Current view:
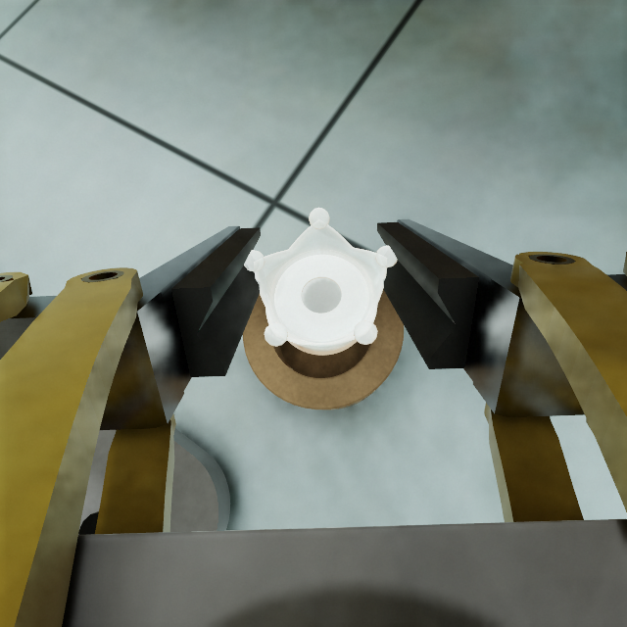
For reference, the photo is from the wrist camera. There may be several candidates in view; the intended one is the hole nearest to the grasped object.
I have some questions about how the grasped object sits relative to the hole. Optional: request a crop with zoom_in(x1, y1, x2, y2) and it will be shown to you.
zoom_in(230, 190, 470, 430)
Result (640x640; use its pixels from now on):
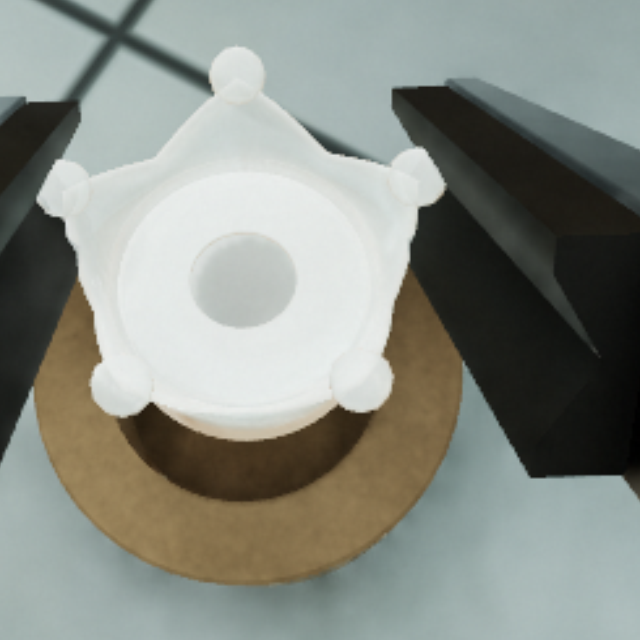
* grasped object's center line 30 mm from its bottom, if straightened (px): (224, 249)
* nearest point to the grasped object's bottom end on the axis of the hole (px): (236, 346)
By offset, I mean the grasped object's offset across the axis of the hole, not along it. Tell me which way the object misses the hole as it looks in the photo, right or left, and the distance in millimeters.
Right, 2.9 millimeters
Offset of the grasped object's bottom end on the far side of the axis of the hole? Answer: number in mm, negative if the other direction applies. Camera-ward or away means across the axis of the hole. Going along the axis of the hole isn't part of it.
3.7
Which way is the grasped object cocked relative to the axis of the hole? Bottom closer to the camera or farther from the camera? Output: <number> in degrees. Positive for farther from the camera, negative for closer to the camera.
-4
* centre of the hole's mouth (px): (242, 361)
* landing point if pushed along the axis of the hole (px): (251, 334)
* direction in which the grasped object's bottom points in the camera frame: [0.06, 0.35, 0.93]
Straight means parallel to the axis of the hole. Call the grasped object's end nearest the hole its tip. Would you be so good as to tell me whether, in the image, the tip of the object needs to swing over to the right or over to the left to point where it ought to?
It needs to swing 5° over to the right.
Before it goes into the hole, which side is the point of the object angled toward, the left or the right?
It's angled toward the left.
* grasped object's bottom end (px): (246, 318)
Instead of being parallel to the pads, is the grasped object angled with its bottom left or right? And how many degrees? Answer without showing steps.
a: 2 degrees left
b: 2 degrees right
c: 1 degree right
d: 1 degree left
b
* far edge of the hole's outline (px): (199, 239)
